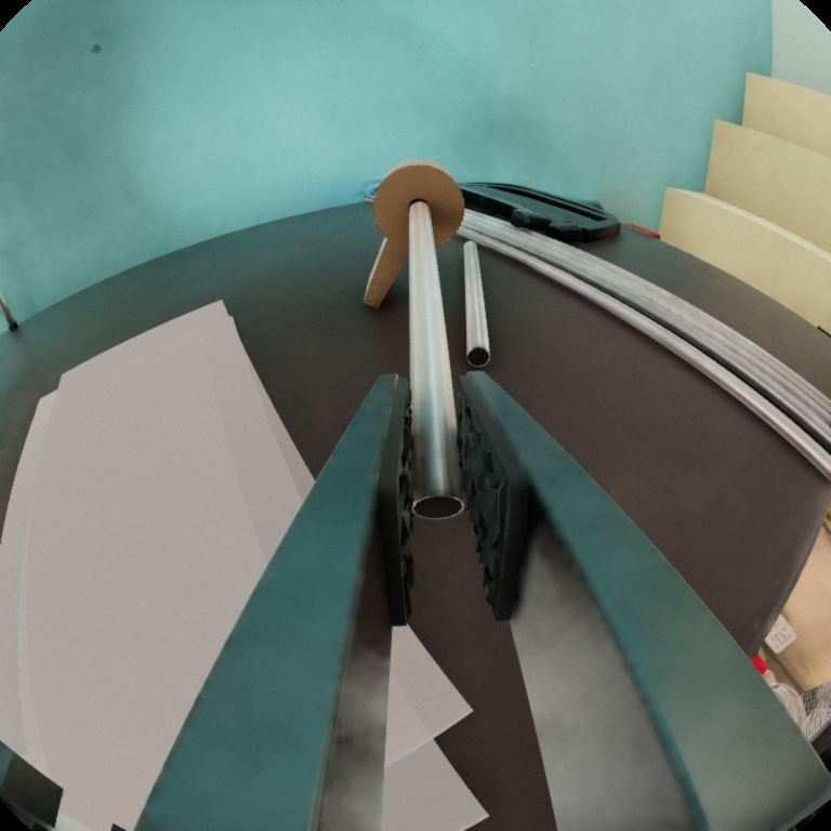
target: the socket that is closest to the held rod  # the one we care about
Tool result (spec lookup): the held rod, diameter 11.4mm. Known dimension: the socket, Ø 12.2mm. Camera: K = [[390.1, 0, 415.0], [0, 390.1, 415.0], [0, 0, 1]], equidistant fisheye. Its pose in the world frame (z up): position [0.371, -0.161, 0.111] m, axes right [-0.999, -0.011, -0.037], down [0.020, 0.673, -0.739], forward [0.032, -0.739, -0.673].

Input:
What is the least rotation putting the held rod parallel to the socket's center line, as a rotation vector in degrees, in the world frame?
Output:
[7, 0, 0]

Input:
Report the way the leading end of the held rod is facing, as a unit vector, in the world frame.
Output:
[0.02, -0.99, 0.13]

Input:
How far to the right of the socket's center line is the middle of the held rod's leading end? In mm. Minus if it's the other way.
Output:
0.3

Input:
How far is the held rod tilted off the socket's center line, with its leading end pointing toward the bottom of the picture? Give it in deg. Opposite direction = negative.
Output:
-7

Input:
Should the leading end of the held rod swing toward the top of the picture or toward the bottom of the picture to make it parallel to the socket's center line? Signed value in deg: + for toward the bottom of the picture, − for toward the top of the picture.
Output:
7

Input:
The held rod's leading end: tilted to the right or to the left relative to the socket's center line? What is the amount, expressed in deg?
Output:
0°

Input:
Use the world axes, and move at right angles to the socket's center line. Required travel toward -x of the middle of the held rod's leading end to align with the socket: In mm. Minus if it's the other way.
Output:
-0.3
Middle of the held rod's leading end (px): (419, 210)
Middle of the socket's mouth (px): (418, 208)
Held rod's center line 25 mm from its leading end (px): (420, 226)
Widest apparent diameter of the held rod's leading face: 21 px
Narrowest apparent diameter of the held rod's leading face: 19 px
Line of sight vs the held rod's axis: 20°
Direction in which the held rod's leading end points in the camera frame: [-0.02, -0.76, 0.65]

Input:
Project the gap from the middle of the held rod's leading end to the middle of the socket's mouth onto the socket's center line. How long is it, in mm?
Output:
Unclear from nearly end-on: roughly 0 to 19 mm. A look from the side would help.
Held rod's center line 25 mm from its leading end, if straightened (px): (420, 220)
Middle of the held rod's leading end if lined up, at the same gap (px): (418, 210)
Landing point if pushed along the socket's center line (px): (419, 209)
